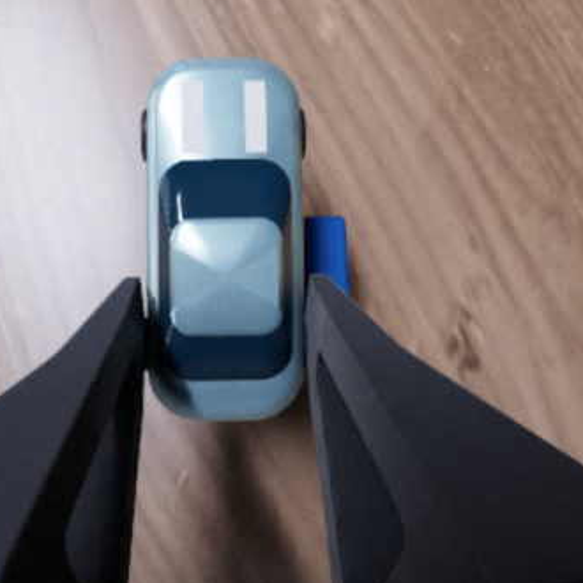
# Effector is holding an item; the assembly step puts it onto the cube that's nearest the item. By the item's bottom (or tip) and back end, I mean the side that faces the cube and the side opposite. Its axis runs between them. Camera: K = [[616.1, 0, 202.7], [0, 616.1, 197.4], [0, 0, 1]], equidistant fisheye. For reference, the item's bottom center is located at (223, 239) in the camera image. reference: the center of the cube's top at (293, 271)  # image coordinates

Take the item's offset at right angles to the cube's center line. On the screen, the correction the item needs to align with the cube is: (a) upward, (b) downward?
(b) downward
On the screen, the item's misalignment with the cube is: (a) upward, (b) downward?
(a) upward
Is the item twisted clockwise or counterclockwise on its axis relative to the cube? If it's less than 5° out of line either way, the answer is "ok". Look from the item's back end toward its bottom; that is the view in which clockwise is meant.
ok
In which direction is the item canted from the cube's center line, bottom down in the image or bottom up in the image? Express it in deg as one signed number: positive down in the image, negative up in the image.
-10
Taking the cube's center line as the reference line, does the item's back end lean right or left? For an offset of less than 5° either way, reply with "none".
none
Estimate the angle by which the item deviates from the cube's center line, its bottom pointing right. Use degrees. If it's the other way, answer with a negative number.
-1
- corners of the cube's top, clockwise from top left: (233, 216), (346, 213), (353, 326), (236, 331)
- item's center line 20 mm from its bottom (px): (226, 237)
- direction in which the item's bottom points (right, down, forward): [0.01, 0.09, 1.00]
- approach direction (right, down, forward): [0.03, 0.26, 0.96]
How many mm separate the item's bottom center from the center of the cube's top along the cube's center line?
Unclear from nearly end-on: probably 7 to 21 mm. A look from the side would settle it.
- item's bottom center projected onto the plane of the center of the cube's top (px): (223, 247)
